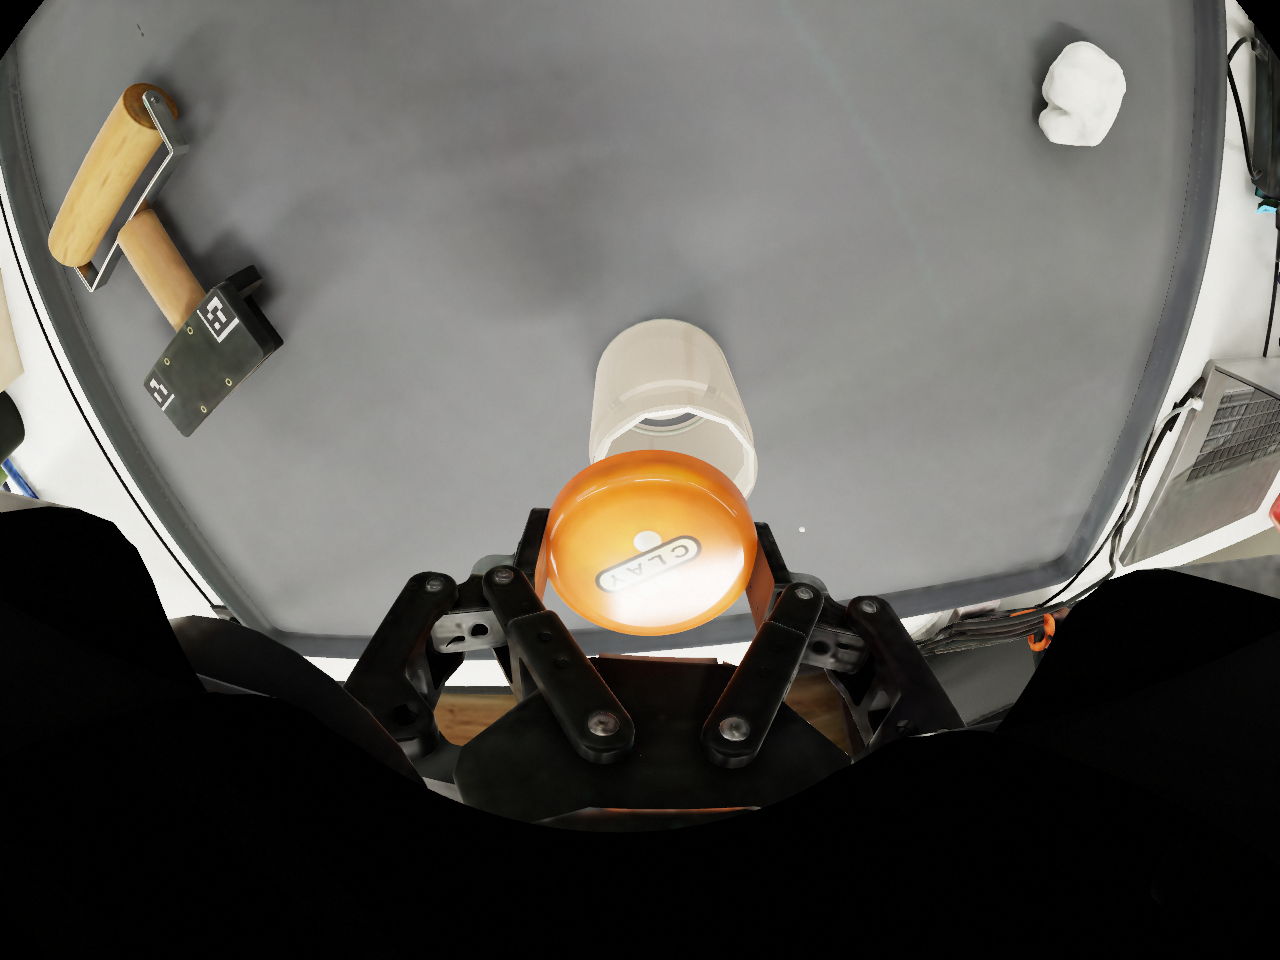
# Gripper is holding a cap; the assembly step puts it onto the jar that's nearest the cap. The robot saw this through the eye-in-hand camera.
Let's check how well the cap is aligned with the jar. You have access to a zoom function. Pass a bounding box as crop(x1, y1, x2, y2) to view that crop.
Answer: crop(450, 270, 870, 690)
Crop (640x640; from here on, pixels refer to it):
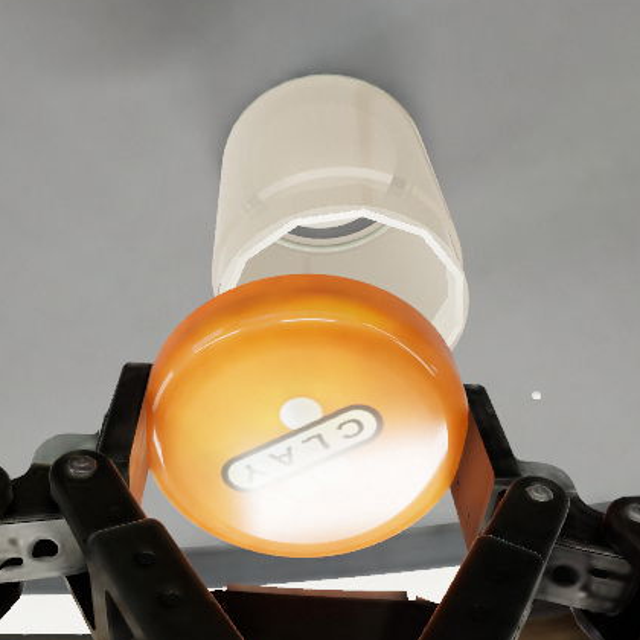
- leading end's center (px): (304, 412)
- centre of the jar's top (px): (343, 316)
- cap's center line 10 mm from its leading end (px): (305, 439)
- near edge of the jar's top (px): (336, 210)
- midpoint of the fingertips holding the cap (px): (305, 389)
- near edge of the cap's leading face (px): (289, 272)
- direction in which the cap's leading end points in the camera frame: [-0.01, -0.51, 0.86]
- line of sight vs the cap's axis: 37 degrees
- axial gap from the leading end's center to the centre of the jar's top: 34.4 mm
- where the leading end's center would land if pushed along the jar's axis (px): (299, 318)
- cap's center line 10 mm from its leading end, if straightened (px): (306, 444)
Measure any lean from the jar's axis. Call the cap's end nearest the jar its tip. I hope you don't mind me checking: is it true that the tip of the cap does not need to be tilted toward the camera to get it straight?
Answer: No
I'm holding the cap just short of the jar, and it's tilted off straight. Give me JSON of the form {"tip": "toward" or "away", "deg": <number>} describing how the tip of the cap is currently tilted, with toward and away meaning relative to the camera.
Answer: {"tip": "away", "deg": 8}
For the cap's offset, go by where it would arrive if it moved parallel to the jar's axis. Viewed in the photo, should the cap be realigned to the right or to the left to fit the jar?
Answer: Right
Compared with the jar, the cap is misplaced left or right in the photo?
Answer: Left
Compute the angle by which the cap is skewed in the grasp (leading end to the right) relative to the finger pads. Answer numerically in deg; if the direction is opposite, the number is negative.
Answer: 0
